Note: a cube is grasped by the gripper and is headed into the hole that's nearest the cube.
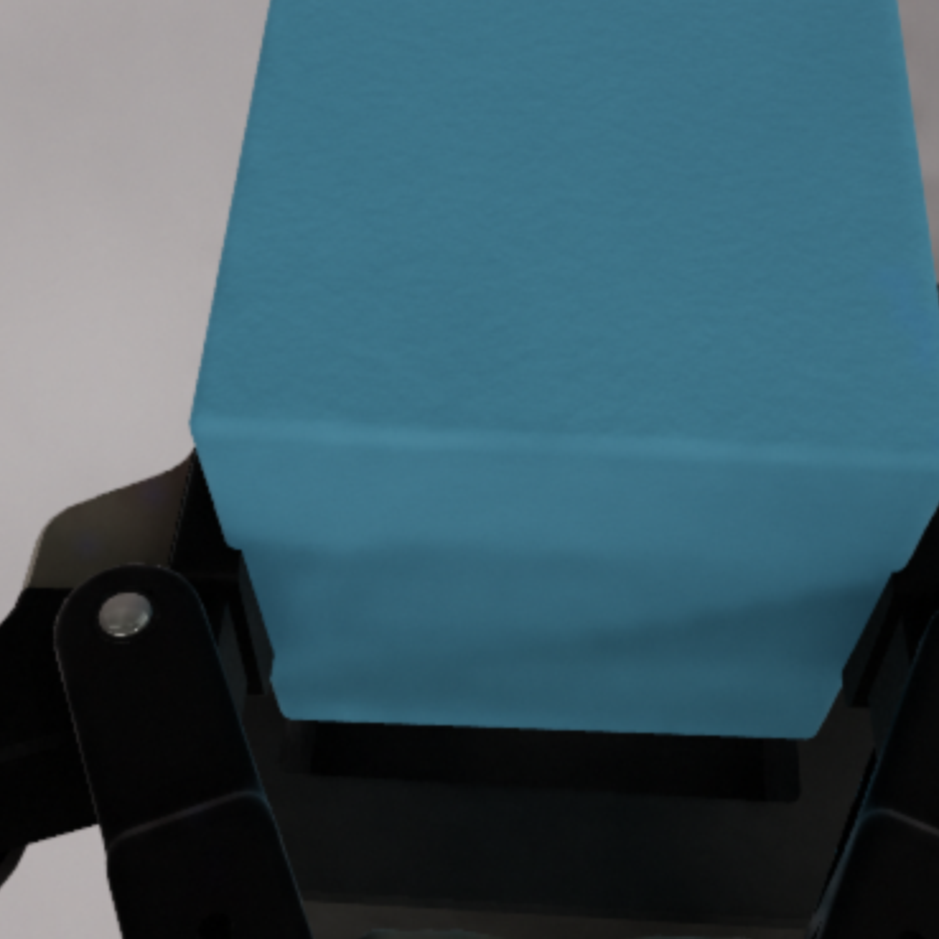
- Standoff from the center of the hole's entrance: 20 mm
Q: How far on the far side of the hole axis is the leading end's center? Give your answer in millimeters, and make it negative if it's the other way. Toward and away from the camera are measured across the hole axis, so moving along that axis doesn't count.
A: -4
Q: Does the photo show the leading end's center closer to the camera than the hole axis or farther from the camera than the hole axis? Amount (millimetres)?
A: 4 mm closer
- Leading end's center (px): [557, 498]
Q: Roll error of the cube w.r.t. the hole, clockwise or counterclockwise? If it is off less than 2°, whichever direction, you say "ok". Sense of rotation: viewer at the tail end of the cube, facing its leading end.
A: ok
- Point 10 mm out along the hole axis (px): [555, 527]
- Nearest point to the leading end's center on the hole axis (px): [559, 475]
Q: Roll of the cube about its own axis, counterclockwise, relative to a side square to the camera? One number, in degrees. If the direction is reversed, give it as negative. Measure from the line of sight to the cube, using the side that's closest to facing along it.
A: 2.5
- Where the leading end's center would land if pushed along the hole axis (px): [550, 594]
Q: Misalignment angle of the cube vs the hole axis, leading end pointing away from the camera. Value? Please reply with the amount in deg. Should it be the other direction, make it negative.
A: 8.8
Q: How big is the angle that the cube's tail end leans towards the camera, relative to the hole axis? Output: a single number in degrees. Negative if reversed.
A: 8.8
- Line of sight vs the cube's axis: 30.2°
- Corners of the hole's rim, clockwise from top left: [349, 384], [773, 412], [801, 803], [275, 772]
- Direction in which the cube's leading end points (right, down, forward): [-0.06, 0.52, 0.85]
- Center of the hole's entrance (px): [552, 572]
